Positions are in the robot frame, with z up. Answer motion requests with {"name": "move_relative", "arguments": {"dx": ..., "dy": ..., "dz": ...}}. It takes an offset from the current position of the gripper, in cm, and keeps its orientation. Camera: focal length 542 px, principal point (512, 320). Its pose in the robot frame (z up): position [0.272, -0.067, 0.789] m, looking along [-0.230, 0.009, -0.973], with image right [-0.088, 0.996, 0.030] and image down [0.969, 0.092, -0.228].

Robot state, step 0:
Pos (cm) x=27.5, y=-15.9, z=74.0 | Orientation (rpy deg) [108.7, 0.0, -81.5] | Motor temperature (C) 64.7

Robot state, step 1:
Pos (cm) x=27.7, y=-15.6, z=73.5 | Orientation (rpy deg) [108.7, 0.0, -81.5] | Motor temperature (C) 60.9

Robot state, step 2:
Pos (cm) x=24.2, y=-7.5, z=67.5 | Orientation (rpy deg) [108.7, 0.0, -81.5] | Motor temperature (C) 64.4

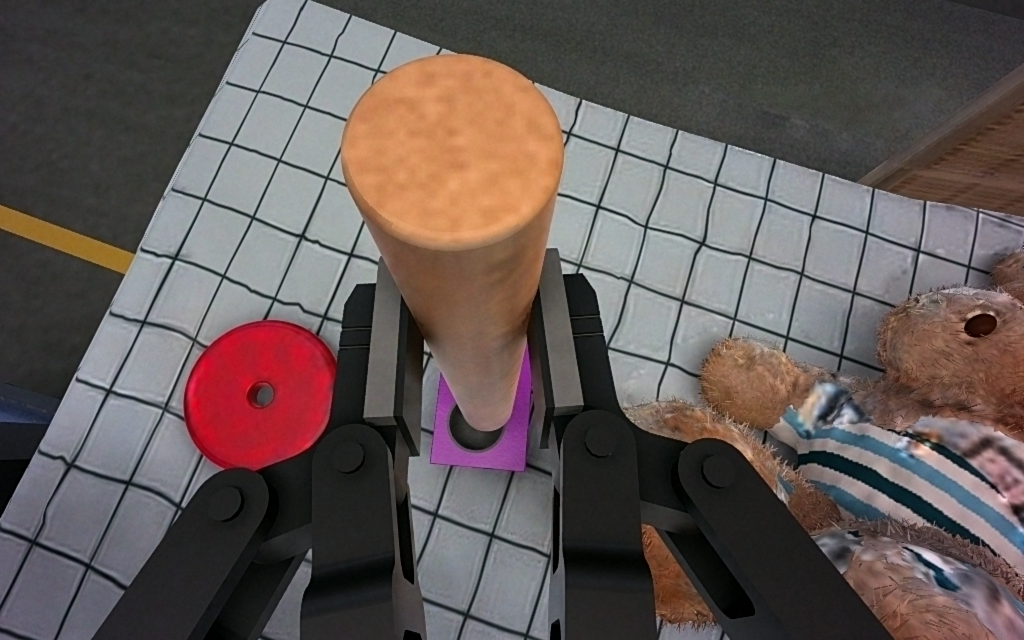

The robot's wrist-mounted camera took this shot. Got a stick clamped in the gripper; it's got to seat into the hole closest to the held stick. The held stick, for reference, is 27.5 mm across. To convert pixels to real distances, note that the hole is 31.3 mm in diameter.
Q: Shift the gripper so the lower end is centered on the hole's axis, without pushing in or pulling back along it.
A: {"name": "move_relative", "arguments": {"dx": 0.8, "dy": -0.6, "dz": 0.0}}
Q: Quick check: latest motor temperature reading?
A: 64.4 C
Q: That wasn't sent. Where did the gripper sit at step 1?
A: x=27.7, y=-15.6, z=73.5
